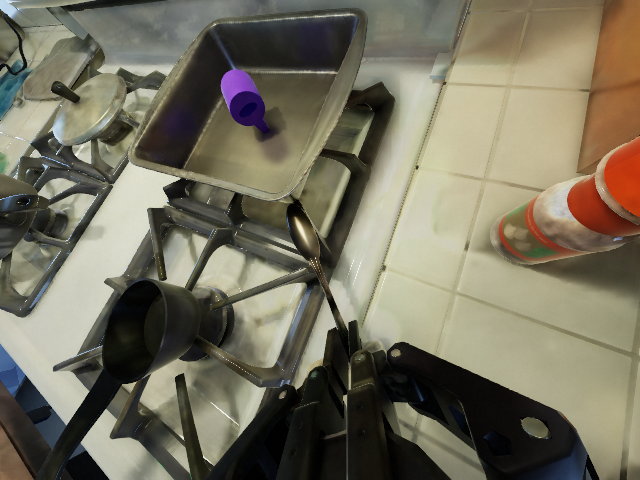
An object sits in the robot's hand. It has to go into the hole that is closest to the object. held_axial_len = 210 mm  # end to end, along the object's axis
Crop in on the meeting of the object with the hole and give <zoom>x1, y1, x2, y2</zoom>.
<zoom>130, 50, 420, 340</zoom>
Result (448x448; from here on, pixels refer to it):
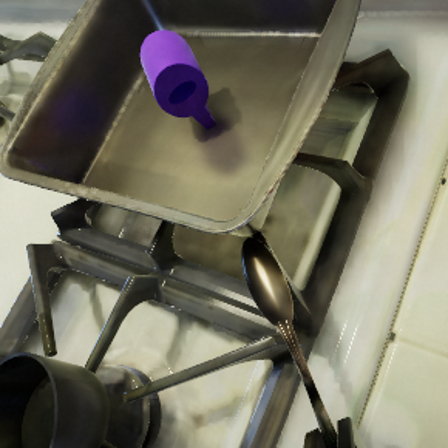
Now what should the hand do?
Swing the object's tail end 3 degrees toward the camera, pivoting on its leading end. Shift the object 10.9 mm toward the camera. Then slide it straight in.
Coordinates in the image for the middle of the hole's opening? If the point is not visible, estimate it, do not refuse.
(182, 92)
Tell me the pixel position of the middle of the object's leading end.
(247, 238)
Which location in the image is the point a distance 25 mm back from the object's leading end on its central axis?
(262, 274)
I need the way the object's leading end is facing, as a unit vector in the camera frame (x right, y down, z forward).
[-0.40, -0.87, 0.29]
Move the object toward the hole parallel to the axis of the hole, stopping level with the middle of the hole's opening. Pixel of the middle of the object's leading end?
(188, 106)
